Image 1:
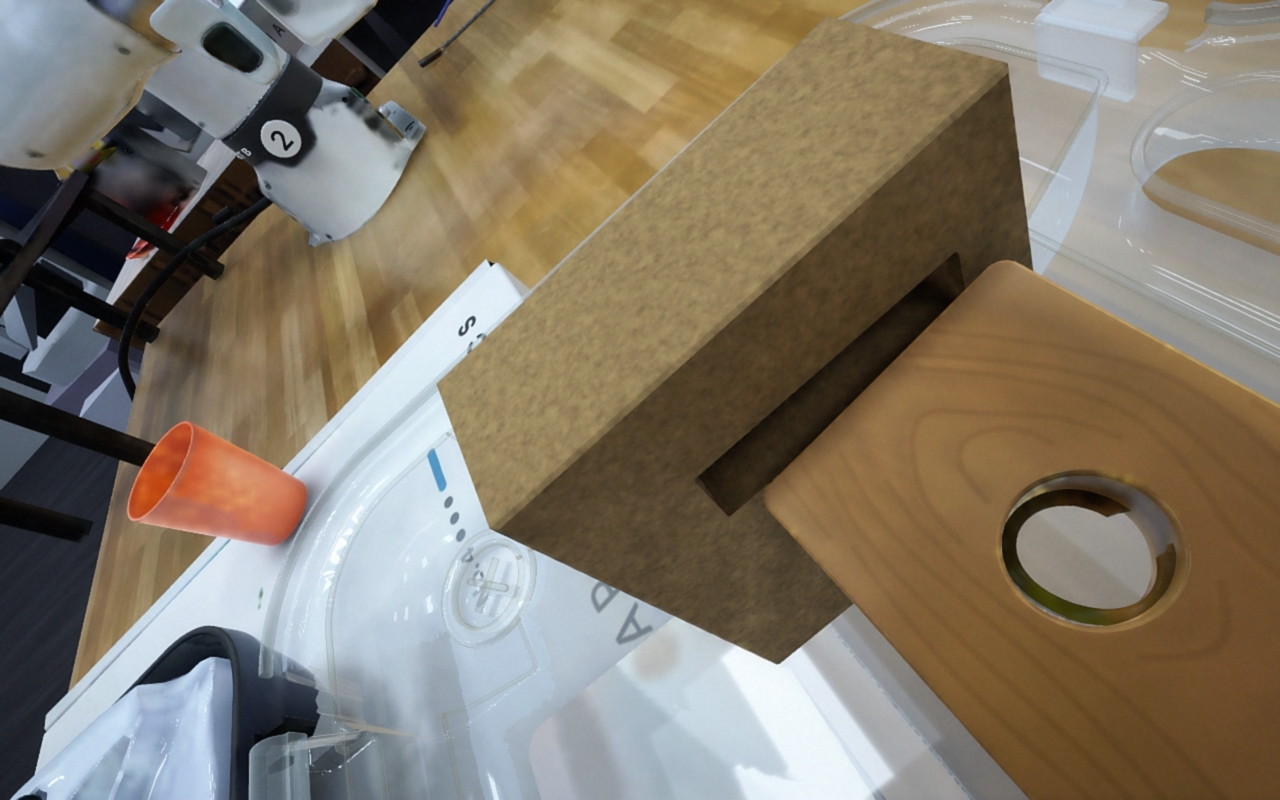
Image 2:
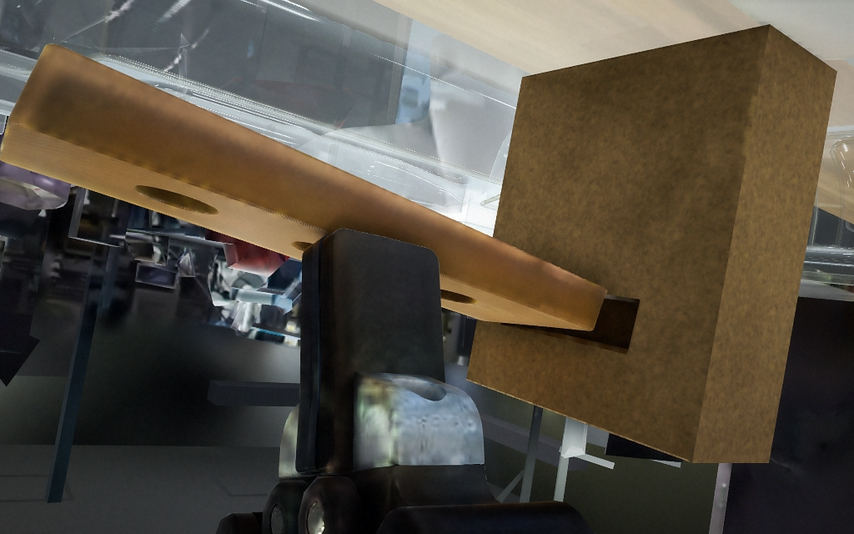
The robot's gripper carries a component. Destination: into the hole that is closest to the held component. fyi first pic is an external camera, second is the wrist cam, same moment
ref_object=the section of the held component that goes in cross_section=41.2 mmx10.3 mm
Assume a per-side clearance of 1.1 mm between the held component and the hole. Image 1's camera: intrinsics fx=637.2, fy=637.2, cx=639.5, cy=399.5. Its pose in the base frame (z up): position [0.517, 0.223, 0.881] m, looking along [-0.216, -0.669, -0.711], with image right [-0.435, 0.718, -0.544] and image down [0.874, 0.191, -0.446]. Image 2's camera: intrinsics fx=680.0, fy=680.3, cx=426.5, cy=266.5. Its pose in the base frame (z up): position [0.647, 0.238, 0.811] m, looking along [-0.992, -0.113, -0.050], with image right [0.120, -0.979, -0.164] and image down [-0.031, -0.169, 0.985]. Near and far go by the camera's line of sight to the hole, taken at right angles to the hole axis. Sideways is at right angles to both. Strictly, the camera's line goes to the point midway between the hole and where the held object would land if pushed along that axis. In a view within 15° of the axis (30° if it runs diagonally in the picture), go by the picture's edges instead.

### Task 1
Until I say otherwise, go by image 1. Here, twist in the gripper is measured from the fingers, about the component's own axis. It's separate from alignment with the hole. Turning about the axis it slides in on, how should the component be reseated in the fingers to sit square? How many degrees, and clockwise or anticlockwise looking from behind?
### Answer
17.0 degrees anticlockwise
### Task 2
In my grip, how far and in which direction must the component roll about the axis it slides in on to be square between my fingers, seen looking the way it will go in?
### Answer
17.0° counterclockwise
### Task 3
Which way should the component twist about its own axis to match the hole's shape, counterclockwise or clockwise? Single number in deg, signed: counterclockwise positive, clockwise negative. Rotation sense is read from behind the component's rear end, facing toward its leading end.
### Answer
-5.1
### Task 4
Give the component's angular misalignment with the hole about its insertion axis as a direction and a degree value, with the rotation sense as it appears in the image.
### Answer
anticlockwise 5.1 deg
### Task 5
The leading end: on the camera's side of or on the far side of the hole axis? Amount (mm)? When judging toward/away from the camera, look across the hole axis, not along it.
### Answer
far side, 0.8 mm
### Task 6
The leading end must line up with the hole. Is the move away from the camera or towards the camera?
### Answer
towards
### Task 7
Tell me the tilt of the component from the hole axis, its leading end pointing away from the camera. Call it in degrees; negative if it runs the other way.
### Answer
-8.7
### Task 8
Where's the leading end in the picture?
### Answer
(870, 391)
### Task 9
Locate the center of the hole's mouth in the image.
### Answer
(834, 394)
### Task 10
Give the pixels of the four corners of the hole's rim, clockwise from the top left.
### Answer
(688, 484), (957, 250), (972, 308), (729, 517)
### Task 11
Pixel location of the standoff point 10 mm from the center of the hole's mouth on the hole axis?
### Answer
(887, 442)
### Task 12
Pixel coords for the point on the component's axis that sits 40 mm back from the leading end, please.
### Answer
(1202, 657)
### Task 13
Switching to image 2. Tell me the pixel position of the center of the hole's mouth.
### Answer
(562, 313)
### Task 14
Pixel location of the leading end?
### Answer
(544, 308)
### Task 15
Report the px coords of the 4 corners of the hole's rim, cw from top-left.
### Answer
(508, 279), (640, 299), (630, 355), (500, 324)
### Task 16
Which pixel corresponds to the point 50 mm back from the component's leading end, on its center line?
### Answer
(371, 241)
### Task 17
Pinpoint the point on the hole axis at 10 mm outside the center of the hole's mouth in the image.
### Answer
(533, 307)
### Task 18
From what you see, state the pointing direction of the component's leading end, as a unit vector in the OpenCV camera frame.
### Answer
[0.80, 0.31, 0.52]
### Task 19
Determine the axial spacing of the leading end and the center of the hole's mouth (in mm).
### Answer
3.1 mm
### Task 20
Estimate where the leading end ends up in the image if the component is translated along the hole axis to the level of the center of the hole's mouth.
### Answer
(553, 310)
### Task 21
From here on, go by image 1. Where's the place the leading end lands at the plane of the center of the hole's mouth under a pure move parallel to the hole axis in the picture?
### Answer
(854, 377)
